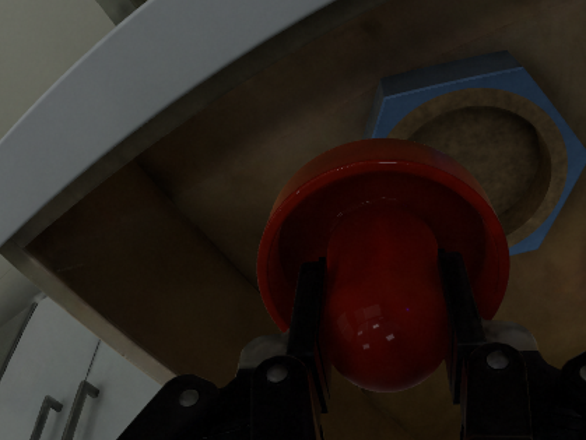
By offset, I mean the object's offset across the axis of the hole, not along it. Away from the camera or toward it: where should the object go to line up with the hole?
Away from it

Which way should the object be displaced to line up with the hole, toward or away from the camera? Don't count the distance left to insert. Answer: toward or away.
away

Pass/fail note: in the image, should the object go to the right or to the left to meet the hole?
To the right

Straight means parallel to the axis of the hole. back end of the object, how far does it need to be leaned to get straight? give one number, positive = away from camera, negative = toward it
+9.7°

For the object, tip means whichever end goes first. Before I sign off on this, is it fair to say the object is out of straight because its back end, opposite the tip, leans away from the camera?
No

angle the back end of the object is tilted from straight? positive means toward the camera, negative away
+9.7°
